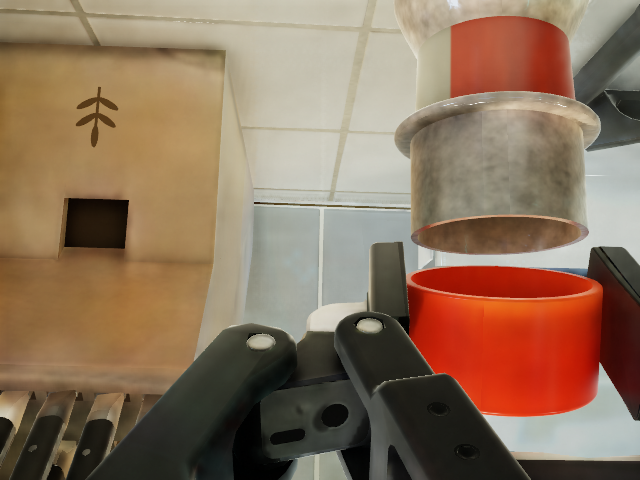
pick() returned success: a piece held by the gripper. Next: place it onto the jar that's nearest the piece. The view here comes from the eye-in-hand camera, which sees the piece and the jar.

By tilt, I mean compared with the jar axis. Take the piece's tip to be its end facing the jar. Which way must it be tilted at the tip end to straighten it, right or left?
left
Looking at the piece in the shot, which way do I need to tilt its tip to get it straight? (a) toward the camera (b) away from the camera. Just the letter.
b
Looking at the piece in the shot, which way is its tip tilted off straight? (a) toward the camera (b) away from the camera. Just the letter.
a
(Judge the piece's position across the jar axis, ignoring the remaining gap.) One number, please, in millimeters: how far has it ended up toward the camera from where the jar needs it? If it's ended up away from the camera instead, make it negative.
-3.0 mm
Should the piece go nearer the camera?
Yes
